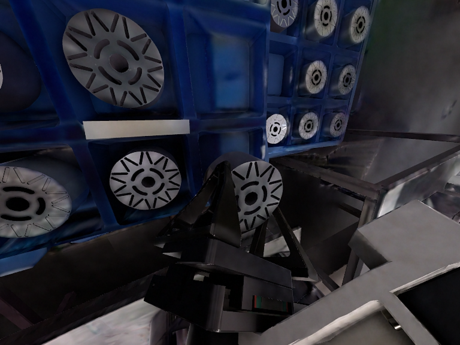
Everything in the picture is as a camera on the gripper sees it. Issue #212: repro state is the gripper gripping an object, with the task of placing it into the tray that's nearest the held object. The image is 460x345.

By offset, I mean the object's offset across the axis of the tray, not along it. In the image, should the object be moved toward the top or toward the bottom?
Top

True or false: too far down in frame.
True

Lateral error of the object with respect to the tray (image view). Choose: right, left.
Left

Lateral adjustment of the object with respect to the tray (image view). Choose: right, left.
Right
